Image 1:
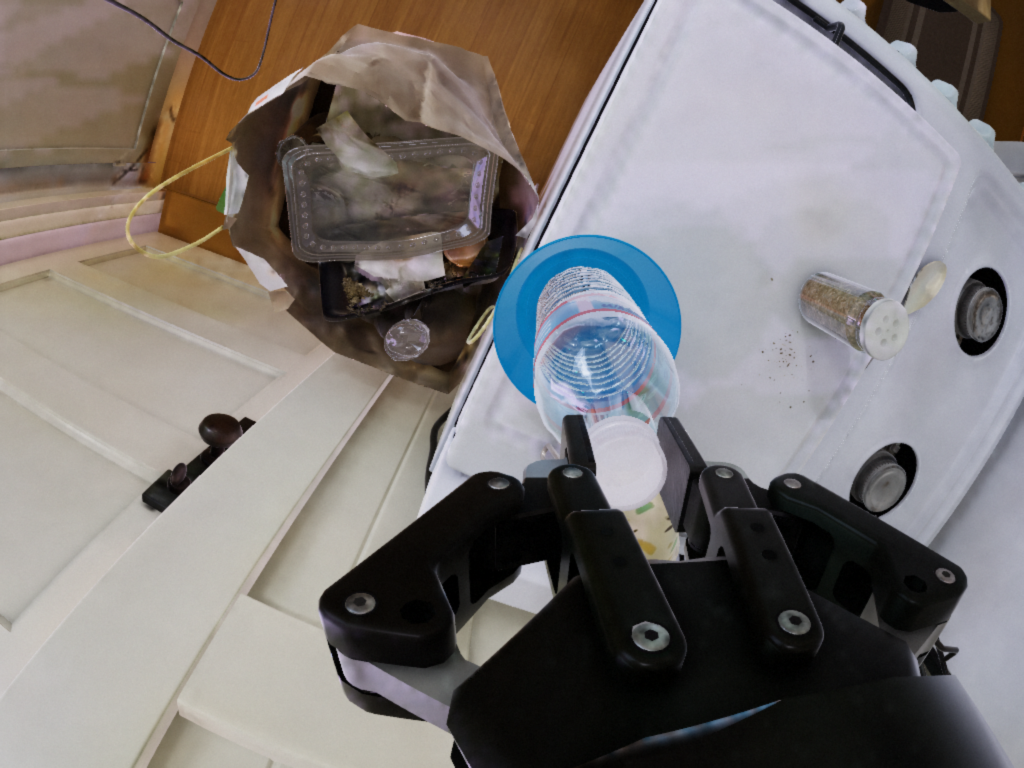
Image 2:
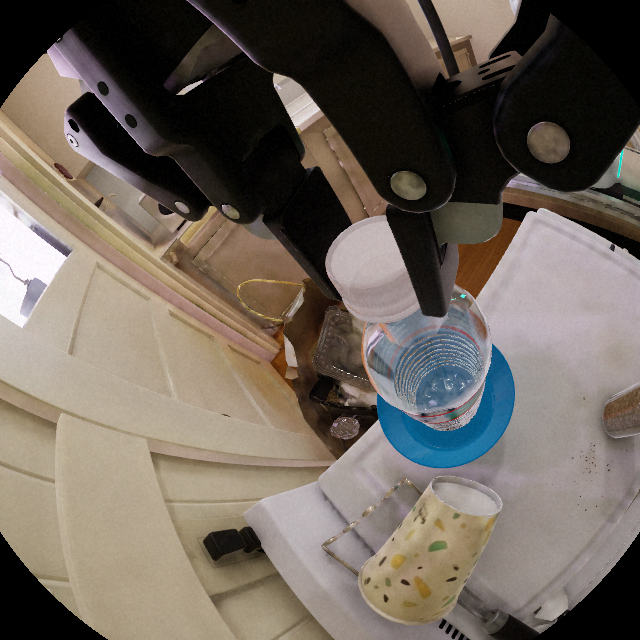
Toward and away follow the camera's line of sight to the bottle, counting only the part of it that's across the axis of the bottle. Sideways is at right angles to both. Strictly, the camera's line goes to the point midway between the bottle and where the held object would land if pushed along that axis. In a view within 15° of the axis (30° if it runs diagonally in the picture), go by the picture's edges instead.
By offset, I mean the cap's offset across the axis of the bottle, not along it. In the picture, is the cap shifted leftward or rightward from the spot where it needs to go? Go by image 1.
It's shifted leftward.
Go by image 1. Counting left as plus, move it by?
-3 mm
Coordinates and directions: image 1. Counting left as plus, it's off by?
3 mm
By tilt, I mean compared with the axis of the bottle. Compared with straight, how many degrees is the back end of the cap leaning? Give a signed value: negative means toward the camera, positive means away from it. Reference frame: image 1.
-4°
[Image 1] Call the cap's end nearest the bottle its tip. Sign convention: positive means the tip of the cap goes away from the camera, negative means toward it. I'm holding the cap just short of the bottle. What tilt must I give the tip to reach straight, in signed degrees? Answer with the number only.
-4
